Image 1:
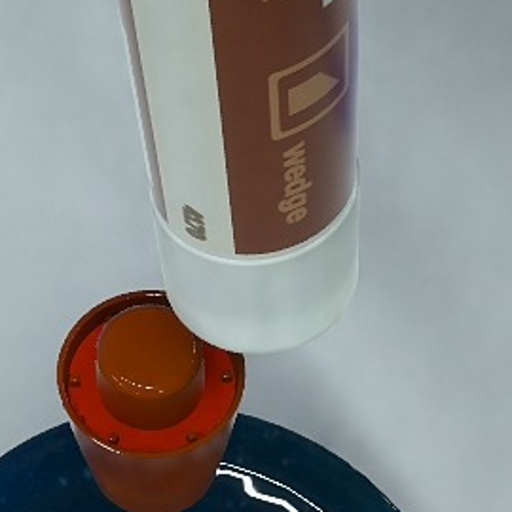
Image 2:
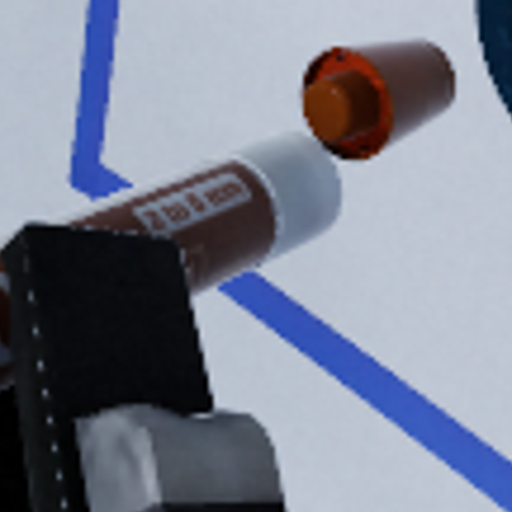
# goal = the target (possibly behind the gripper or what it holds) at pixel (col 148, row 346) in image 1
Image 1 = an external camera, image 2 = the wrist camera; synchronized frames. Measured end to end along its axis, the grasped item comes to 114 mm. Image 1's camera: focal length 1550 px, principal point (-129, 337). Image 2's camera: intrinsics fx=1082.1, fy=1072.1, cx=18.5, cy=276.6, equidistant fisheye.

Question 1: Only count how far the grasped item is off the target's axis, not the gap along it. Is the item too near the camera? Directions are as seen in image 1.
No
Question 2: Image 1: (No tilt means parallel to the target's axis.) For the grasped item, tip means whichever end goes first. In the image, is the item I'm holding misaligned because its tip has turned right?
Yes
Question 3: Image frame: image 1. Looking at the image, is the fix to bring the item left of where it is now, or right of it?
The fix is to bring it left.
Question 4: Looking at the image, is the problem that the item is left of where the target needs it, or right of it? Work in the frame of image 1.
It's right of it.
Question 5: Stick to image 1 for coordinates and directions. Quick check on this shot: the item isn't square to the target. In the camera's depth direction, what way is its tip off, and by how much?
Toward the camera, 2.4°
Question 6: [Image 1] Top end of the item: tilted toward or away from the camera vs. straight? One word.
away
